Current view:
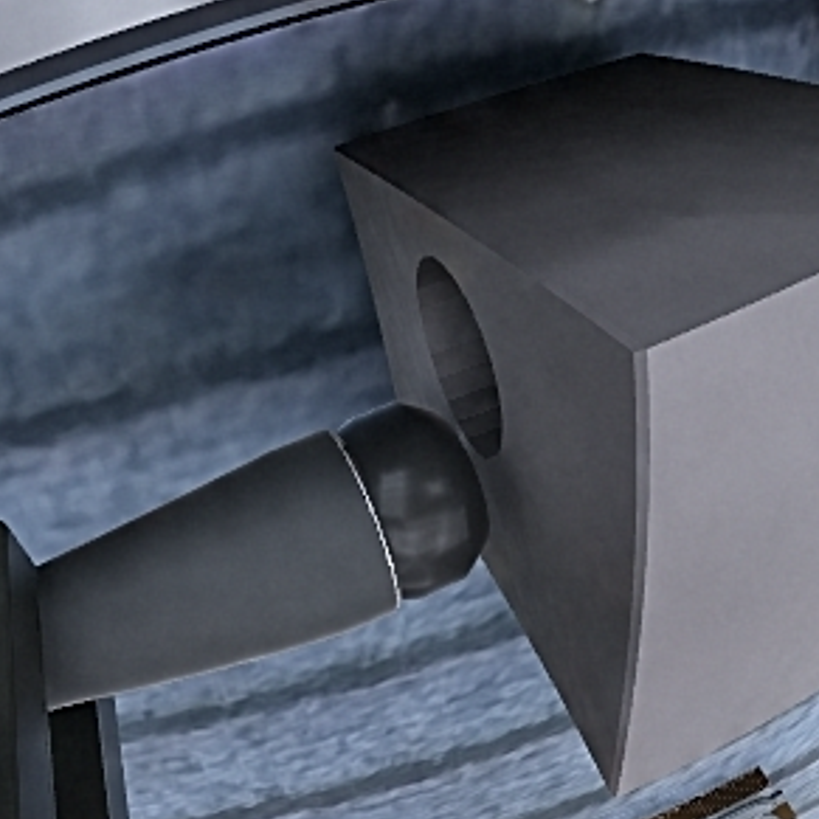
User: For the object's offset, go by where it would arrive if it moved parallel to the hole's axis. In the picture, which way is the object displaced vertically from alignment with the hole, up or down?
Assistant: Down

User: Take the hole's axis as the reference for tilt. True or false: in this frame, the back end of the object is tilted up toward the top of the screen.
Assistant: False

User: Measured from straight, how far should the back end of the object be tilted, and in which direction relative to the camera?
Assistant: 3°, away from the camera

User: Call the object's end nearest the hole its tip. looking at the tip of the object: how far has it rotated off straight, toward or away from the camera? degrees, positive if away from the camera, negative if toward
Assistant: +3°

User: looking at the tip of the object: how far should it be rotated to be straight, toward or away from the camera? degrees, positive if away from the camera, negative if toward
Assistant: -3°
